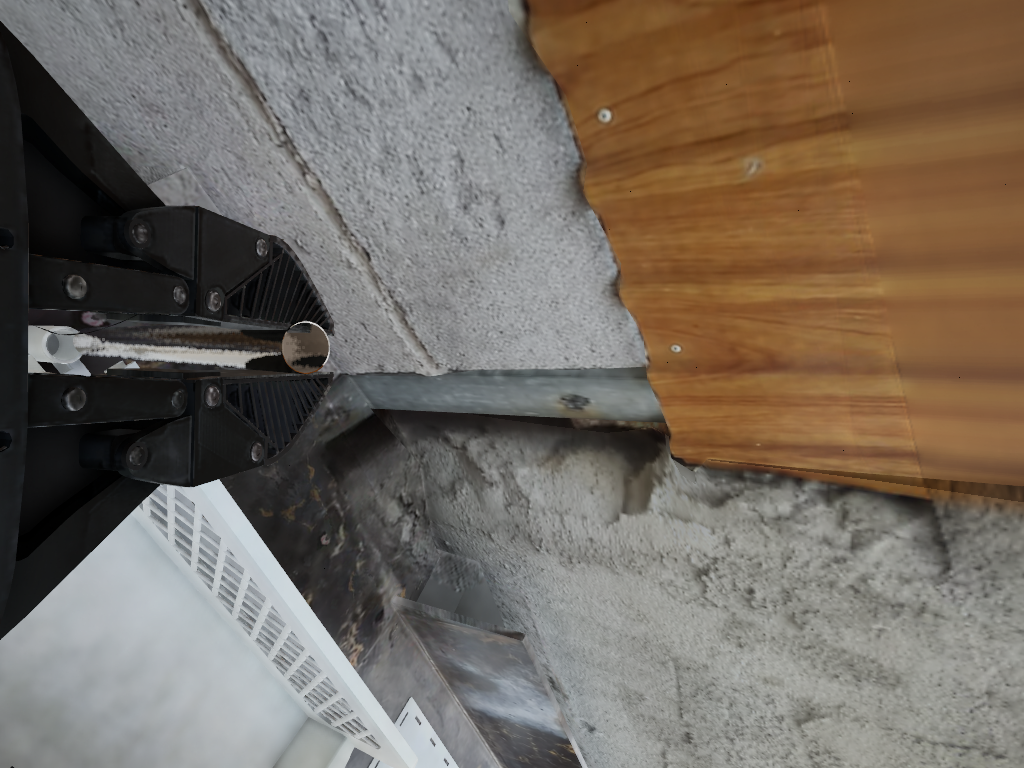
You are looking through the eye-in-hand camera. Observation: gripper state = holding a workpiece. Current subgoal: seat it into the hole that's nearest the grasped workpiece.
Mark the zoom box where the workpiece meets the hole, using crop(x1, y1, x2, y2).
crop(20, 260, 180, 420)
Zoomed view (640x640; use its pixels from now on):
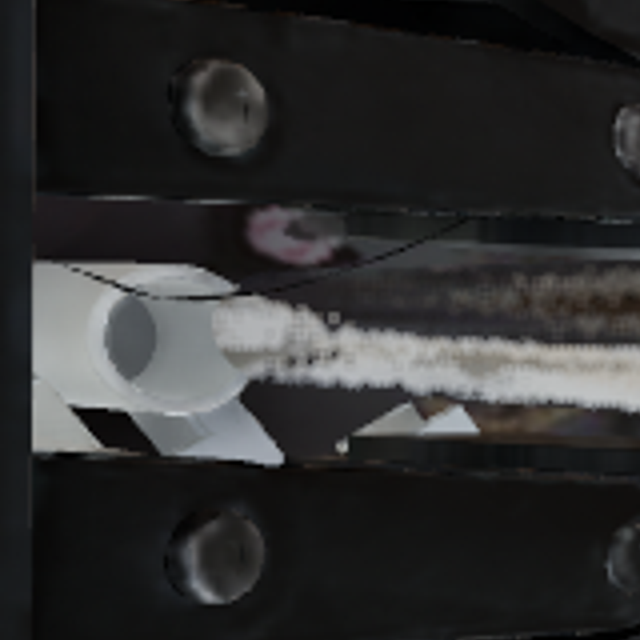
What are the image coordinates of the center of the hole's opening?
(177, 339)
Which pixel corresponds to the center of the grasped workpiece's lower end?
(281, 327)
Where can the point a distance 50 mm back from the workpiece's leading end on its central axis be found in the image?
(390, 330)
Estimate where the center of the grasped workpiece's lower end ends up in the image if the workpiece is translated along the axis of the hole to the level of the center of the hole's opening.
(270, 326)
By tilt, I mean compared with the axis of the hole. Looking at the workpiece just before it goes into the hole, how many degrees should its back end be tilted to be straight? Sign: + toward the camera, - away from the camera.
-10°
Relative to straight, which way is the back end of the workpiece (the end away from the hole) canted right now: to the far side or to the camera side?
Camera side
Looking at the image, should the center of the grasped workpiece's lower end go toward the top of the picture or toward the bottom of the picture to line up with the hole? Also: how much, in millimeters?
down, 2.4 mm
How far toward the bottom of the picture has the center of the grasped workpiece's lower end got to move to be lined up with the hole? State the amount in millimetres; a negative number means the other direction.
2.4
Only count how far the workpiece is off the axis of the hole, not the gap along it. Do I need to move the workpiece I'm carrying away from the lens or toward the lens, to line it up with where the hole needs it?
I need to move it toward the lens.
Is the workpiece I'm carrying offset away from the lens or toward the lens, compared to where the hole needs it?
It's offset away from the lens.
